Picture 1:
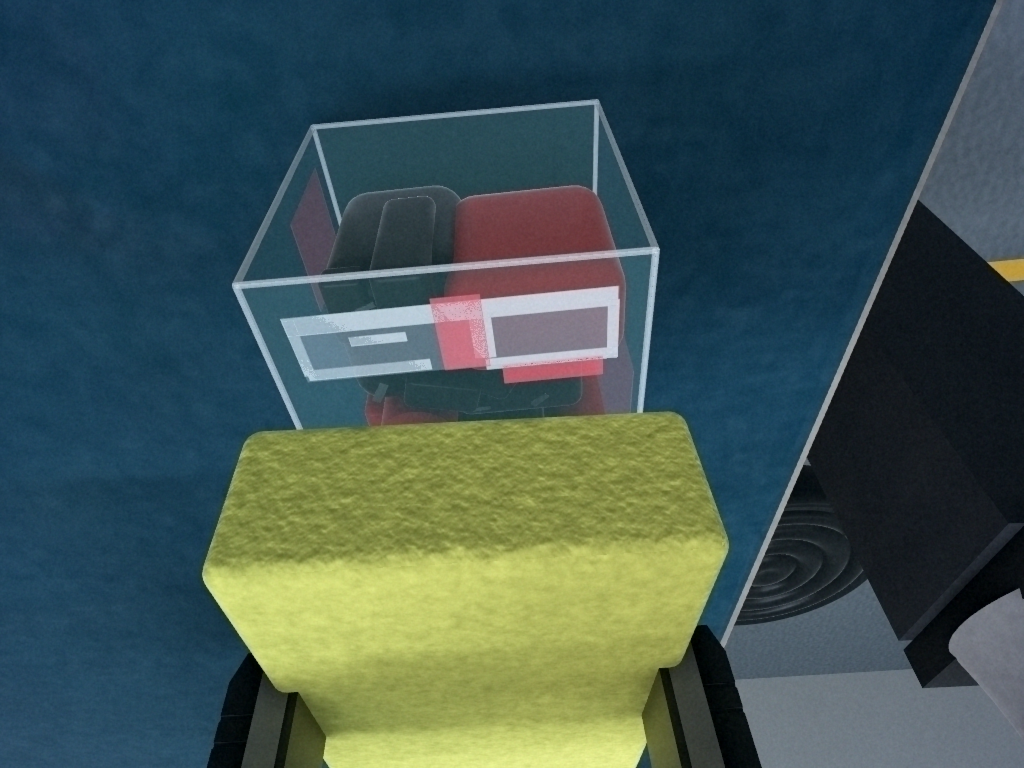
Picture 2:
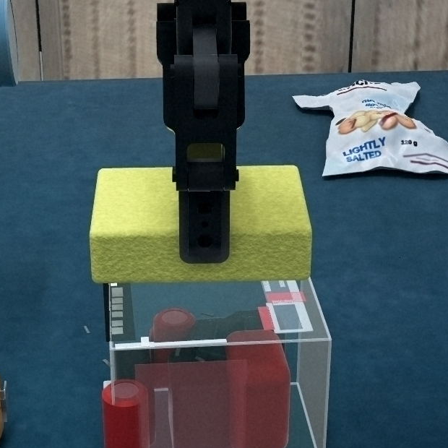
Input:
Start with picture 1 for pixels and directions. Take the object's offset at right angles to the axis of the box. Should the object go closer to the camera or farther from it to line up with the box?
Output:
Closer
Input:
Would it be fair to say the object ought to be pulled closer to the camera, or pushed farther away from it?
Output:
pulled
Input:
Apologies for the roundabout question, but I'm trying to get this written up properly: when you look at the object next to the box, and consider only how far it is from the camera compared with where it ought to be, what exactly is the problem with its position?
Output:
It's too far from the camera
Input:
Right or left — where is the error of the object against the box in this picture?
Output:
Right
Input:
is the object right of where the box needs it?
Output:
yes
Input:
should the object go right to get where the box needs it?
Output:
no
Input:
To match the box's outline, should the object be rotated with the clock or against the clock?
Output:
against
